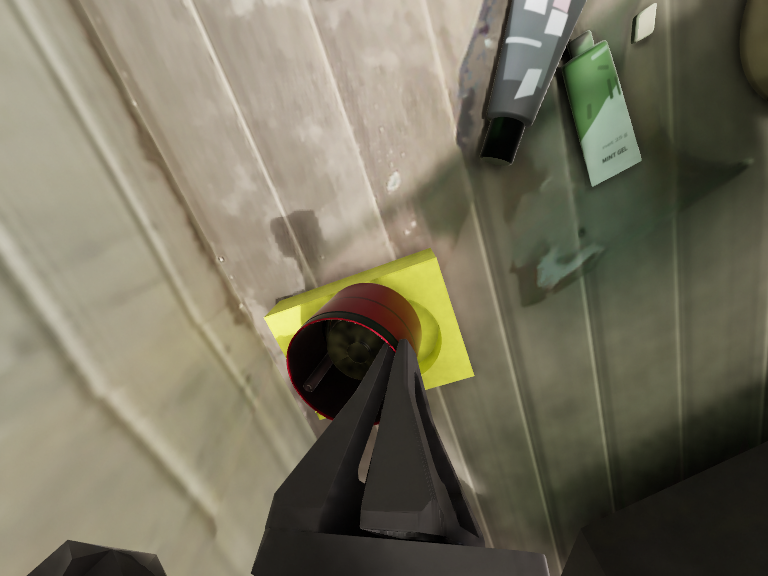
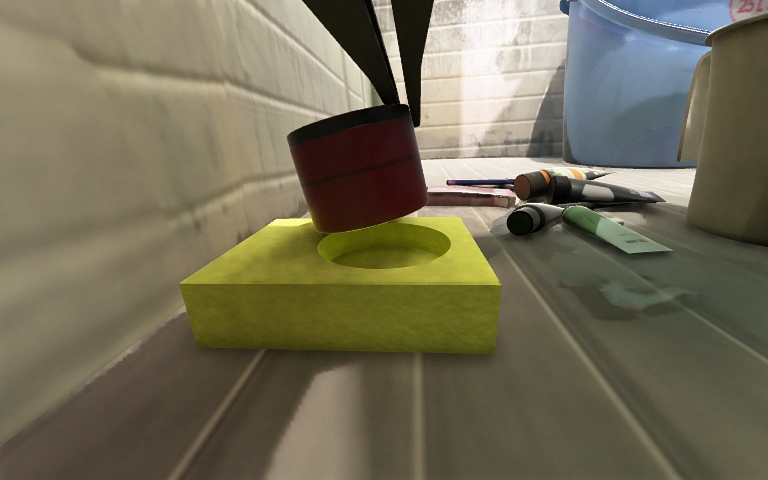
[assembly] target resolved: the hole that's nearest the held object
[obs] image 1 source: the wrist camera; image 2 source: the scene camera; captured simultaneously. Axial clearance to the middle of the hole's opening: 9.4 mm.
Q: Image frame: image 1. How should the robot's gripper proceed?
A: Swing the held object's rear end 13° right and 2° to the near side, pivoting on its leading end. Move the held object 15 mm right and 14 mm to the far side. Then slide it straight in.
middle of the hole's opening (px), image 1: (393, 342)
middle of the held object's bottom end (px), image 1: (372, 329)
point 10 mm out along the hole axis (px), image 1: (393, 349)
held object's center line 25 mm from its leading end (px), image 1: (360, 349)
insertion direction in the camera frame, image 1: [0.03, -0.33, 0.94]
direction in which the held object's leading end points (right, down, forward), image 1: [0.25, -0.34, 0.91]
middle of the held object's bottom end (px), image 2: (372, 214)
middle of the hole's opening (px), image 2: (384, 241)
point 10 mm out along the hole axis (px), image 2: (383, 222)
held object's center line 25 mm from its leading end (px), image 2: (360, 171)
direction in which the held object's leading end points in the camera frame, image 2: [0.24, 0.94, 0.26]
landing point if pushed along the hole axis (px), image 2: (373, 230)
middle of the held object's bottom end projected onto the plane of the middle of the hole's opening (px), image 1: (373, 322)
